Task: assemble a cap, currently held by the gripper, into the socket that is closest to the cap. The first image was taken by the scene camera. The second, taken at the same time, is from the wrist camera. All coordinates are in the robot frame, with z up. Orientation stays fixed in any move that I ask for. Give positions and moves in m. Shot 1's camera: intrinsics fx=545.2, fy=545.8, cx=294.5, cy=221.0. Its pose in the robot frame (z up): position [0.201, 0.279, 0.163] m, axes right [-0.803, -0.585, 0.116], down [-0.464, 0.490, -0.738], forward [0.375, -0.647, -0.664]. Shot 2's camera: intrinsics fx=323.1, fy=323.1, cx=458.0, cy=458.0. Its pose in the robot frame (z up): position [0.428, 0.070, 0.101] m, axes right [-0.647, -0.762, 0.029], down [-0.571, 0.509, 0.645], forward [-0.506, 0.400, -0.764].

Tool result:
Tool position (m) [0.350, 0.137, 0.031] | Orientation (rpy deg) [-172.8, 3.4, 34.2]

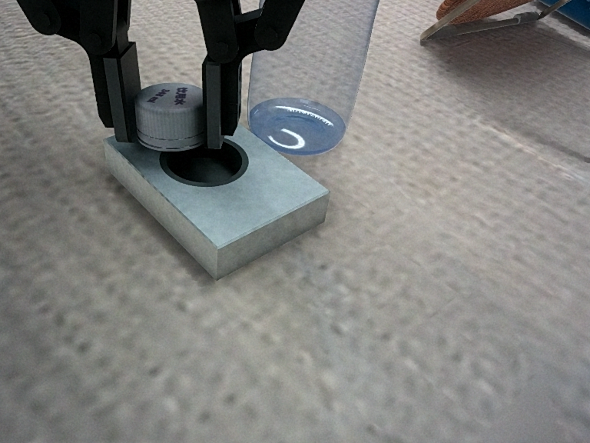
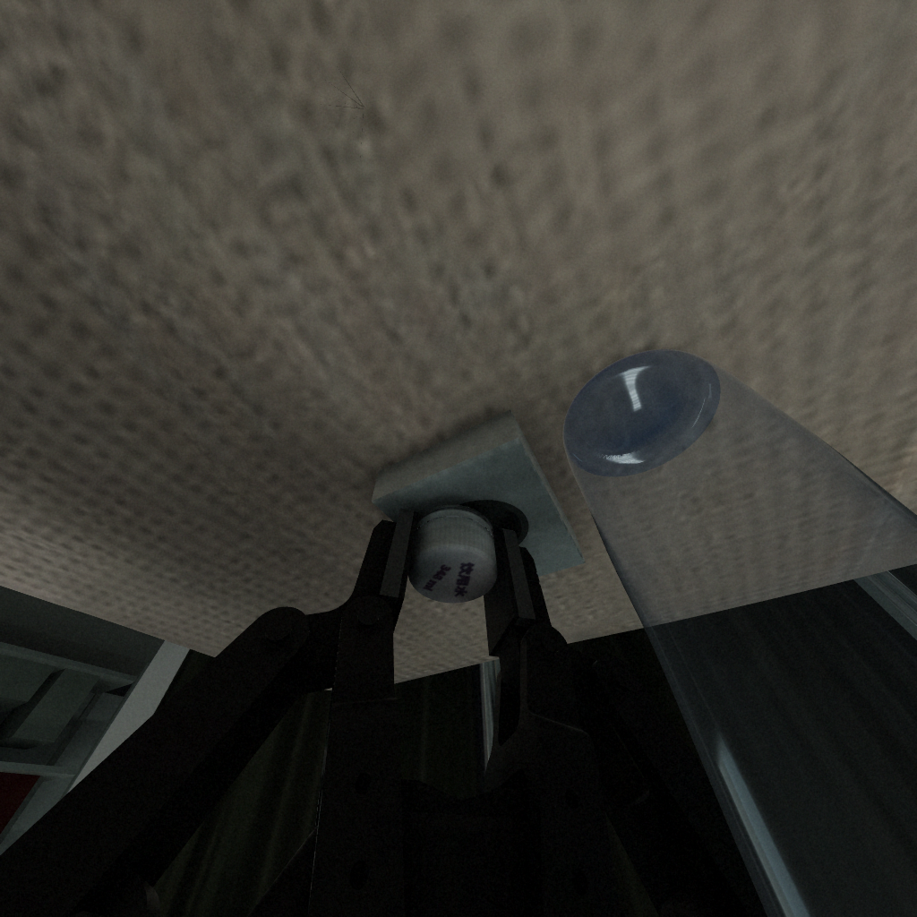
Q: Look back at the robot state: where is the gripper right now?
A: [0.350, 0.137, 0.031]
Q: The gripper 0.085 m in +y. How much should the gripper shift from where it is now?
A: [0.000, 0.085, 0.000]
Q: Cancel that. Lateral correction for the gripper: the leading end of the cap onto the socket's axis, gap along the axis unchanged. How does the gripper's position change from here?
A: [-0.014, -0.004, 0.000]
